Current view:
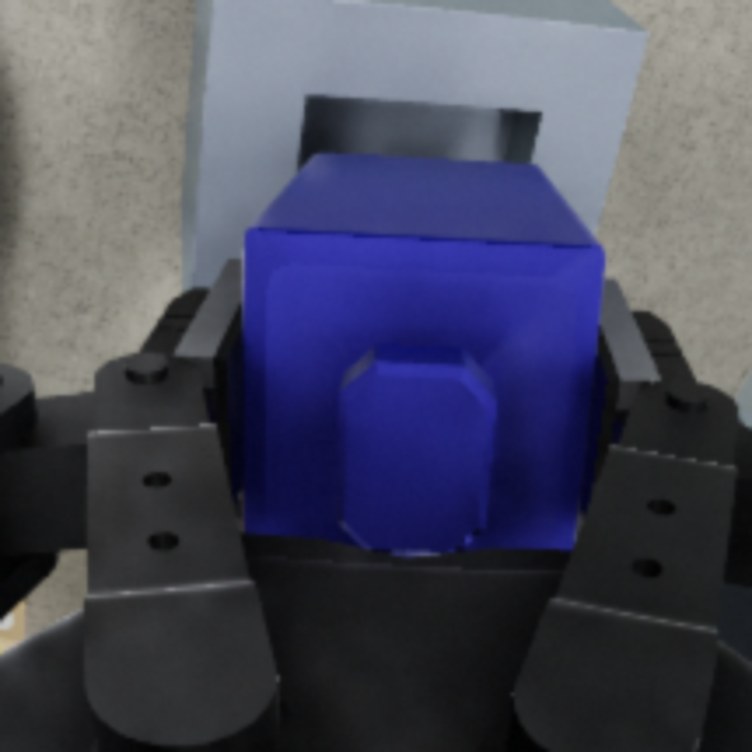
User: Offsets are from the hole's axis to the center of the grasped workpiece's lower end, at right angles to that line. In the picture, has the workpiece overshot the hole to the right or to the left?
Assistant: It has overshot to the left.
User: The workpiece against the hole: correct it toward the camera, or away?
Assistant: toward the camera
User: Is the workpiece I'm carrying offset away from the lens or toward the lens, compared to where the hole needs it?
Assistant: It's offset away from the lens.
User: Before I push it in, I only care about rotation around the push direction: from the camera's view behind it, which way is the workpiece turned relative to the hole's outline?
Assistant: Counterclockwise
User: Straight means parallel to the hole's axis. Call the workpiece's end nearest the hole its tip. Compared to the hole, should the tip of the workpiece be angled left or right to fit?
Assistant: Left.
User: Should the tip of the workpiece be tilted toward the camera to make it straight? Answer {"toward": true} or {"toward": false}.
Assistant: {"toward": true}
